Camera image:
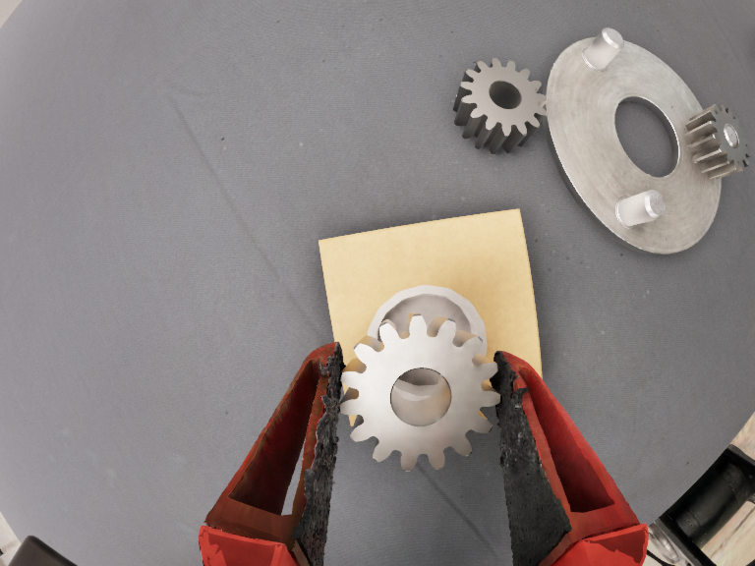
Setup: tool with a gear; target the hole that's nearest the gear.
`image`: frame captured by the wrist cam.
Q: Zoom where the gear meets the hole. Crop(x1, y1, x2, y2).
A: crop(330, 220, 600, 490)
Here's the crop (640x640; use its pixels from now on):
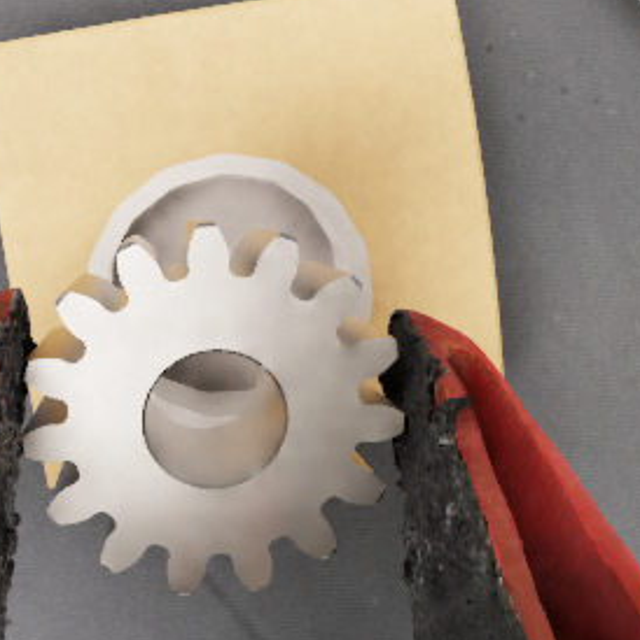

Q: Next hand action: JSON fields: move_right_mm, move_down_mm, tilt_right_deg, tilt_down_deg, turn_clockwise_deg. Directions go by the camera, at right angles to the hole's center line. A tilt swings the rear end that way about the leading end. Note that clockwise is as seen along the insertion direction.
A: {"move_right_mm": 6.4, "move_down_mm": -3.8, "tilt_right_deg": -1, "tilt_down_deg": 5, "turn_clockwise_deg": 0}
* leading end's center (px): (202, 374)
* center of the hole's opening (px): (230, 298)
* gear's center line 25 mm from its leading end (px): (215, 420)
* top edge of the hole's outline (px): (232, 173)
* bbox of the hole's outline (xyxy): [106, 174, 351, 415]
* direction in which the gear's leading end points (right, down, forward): [0.05, 0.07, 1.00]
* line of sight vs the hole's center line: 12°

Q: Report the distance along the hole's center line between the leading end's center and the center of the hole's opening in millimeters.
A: Hard to tell when looking along the axis: probably 32 to 48 mm. A look from the side would settle it.
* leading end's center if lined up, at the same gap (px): (249, 347)
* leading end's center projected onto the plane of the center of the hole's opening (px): (194, 319)
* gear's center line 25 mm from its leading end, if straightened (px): (210, 437)
